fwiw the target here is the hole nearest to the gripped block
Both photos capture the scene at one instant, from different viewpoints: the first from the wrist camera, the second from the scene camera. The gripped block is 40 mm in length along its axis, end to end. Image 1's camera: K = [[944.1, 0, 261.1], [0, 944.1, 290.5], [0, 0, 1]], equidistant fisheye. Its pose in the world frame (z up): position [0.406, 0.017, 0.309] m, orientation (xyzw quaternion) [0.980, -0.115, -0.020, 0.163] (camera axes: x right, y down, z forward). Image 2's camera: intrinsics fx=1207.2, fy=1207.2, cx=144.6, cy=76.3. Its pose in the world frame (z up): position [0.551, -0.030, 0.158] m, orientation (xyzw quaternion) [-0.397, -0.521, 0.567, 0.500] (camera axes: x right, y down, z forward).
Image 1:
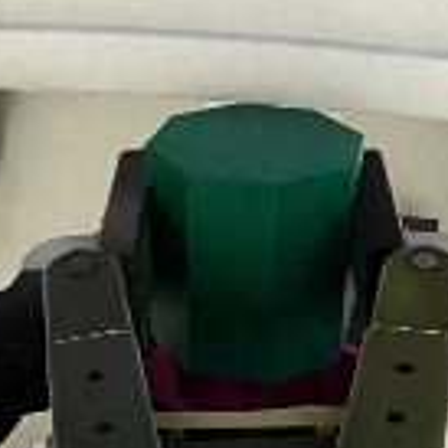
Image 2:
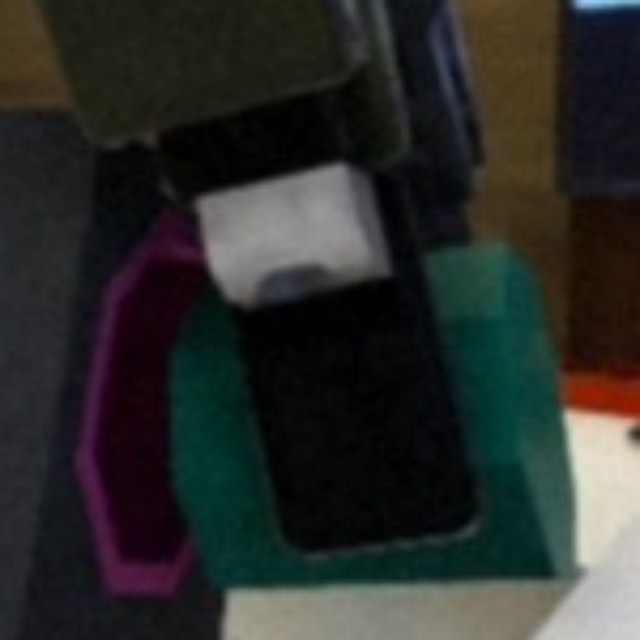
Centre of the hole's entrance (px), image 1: (262, 370)
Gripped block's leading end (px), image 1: (252, 326)
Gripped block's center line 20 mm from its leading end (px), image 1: (254, 236)
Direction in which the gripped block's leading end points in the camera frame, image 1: [-0.02, 0.86, 0.51]
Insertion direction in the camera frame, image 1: [-0.02, 0.95, 0.32]
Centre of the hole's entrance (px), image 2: (171, 399)
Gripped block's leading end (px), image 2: (229, 436)
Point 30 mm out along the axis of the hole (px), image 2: (395, 428)
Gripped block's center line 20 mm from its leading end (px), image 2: (378, 423)
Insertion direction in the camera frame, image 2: [-0.90, 0.00, 0.43]
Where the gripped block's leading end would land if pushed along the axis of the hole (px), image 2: (175, 428)
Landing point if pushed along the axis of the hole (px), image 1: (251, 362)
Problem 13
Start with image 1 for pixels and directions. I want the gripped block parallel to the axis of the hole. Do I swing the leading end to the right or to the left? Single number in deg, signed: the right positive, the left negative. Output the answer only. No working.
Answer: 0
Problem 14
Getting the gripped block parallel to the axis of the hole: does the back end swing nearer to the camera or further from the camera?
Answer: Further
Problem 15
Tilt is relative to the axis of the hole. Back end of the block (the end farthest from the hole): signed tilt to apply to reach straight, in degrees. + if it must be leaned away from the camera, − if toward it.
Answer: 12°
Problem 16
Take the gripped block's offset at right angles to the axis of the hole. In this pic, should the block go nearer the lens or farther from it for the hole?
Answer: Nearer
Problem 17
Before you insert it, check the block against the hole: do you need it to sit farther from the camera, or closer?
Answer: Closer
